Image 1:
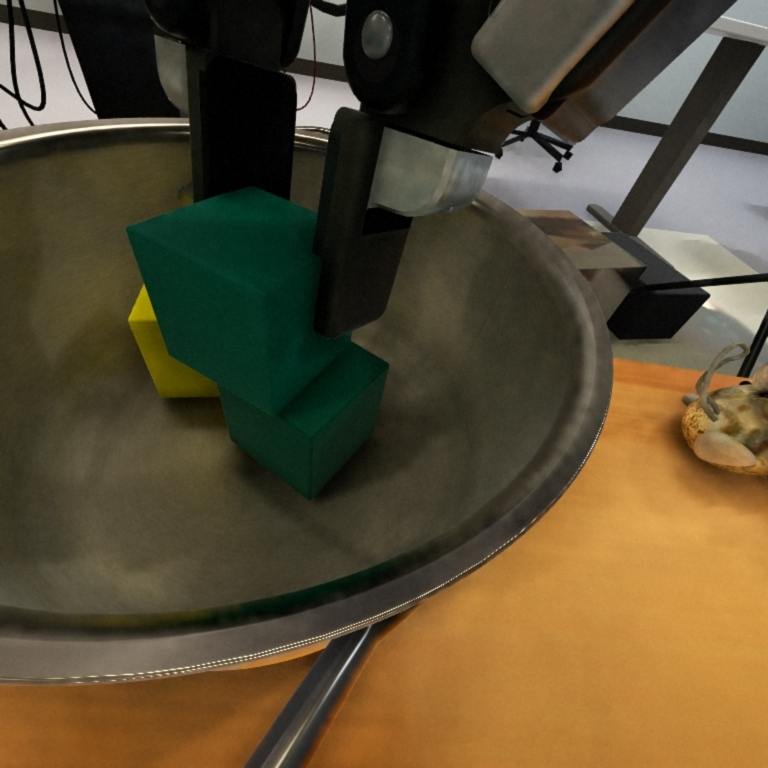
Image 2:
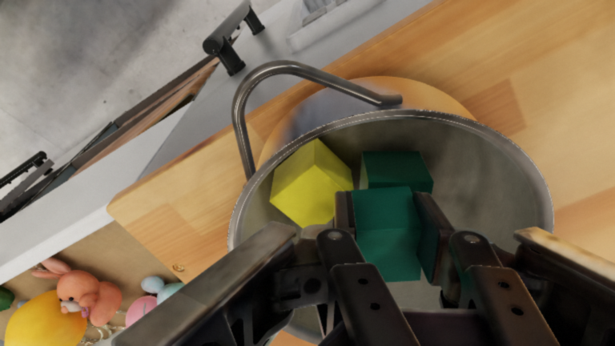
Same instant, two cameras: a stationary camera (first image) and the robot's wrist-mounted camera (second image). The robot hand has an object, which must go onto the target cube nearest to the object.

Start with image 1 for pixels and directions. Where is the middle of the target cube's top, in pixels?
[306, 364]
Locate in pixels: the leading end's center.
[266, 349]
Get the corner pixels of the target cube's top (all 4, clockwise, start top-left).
[210, 366], [302, 310], [391, 363], [311, 439]
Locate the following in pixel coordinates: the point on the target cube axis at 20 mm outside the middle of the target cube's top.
[306, 292]
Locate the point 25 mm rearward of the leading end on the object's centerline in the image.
[257, 251]
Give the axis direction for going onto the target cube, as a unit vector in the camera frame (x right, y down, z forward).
[-0.15, 0.67, 0.73]
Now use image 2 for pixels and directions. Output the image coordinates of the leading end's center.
[376, 213]
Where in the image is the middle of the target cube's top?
[397, 207]
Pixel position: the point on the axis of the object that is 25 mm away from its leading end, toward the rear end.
[384, 250]
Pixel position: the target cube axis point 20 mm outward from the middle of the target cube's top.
[406, 236]
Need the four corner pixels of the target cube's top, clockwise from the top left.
[368, 181], [434, 181], [424, 232], [364, 232]
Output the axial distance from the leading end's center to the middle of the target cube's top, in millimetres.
0.6 mm
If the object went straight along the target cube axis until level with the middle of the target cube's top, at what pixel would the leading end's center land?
[376, 212]
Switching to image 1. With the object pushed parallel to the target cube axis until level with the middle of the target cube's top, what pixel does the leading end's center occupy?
[266, 351]
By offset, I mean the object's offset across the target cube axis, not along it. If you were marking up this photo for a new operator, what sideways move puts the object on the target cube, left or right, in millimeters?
Right, 8.9 mm
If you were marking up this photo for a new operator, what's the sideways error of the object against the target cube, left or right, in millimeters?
Left, 8.9 mm
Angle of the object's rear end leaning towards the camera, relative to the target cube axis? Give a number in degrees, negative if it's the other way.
-0.5
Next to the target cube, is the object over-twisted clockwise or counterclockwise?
counterclockwise
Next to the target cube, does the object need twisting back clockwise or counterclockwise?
clockwise
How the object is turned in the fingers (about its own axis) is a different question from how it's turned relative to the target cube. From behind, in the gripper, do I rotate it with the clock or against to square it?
with
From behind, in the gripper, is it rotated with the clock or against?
against
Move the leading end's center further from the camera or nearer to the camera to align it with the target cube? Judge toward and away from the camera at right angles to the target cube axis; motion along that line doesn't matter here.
nearer
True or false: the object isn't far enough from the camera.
False
